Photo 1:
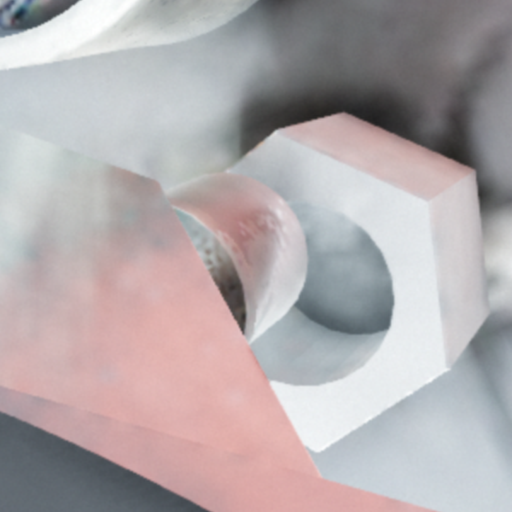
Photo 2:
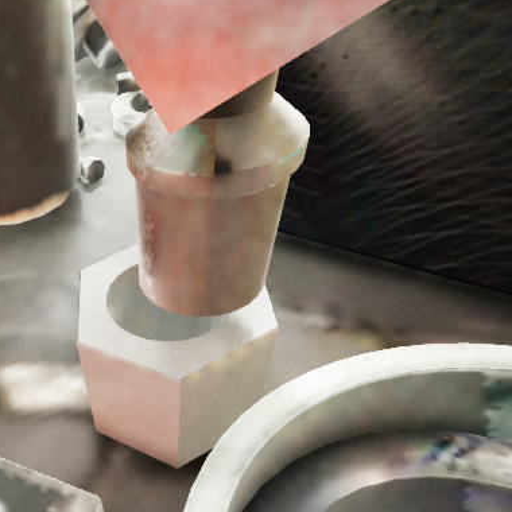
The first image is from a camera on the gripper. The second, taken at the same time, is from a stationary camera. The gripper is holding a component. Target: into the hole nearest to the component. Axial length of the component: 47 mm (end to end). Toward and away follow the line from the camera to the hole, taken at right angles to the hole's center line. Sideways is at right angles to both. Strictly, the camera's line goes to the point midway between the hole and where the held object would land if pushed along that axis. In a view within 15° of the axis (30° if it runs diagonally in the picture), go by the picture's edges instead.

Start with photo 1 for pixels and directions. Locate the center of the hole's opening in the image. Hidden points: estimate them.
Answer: (296, 294)

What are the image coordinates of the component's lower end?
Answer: (226, 254)

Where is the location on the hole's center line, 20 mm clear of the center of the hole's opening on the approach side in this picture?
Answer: (242, 331)

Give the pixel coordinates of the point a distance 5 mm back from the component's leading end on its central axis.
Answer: (210, 263)

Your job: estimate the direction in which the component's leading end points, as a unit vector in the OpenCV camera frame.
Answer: [0.40, -0.20, 0.90]

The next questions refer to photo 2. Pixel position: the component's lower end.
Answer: (199, 275)

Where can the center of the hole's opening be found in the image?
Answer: (169, 295)

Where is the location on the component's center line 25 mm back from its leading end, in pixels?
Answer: (214, 116)

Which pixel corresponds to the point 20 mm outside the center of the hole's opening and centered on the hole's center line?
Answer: (169, 203)

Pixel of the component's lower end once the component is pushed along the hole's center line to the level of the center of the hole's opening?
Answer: (196, 321)

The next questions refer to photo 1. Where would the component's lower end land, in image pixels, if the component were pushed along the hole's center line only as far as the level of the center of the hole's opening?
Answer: (256, 239)

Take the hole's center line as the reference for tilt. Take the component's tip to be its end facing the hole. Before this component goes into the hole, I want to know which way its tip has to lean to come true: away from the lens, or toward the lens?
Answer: Away from the lens

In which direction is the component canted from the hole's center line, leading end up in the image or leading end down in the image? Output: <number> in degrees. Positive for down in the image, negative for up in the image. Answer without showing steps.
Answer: -1

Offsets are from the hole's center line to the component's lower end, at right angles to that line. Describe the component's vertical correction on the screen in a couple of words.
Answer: Move it down

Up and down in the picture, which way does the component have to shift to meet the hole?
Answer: Down

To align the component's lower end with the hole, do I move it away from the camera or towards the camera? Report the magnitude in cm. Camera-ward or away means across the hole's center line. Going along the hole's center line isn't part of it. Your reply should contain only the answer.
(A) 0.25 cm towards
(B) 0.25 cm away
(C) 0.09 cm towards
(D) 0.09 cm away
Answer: C

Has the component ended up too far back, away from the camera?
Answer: Yes
